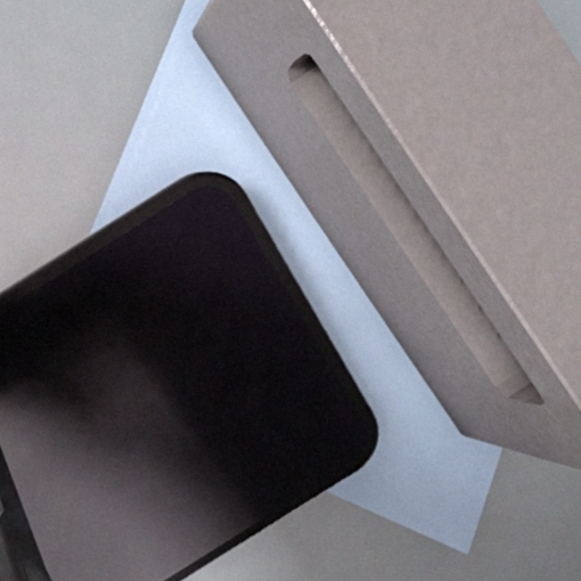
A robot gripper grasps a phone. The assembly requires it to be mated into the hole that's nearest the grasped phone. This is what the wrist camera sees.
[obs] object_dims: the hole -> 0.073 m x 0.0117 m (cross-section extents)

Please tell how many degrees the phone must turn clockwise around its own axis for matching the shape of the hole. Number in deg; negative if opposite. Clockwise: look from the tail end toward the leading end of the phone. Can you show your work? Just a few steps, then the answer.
Across its leading end, its midline runs from (229, 171) to (378, 428)
Matched to the hole, that would run from (224, 174) to (387, 431)
So it's rolled about 6° clockwise
=> -6

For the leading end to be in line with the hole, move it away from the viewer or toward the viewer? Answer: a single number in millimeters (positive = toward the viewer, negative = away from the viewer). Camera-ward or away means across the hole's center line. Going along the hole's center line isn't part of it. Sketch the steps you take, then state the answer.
Leading end at (305, 302), hole at (409, 231)
Gap along the axis ≈ 16.4 mm
Pushed straight in, it lands at (373, 257)
Its miss has a component of 44.0 px away from the viewer
Scale that way ≈ 2.41 px/mm
Offset = 44.0 / 2.41 = 18.3 mm
=> 18.3

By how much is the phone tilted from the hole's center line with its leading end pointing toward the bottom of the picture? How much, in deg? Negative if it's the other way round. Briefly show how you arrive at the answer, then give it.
Leading end at (305, 302)
50 mm back along its center line: (96, 433)
If it were straight, that would be at (100, 438)
The difference has a component of 5.9 px toward the top of the picture
At about 5.0 px/mm, that's 5.9 / 5.0 = 1.2 mm
Its tail end leans asin(1.2 / 50) = 1° that way, so its leading end points toward the bottom of the picture
=> 1

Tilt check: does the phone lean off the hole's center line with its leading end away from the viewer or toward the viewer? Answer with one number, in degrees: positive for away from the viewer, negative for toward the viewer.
1

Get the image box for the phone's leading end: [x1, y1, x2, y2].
[222, 169, 388, 432]

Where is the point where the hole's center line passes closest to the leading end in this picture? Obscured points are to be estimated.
(331, 283)
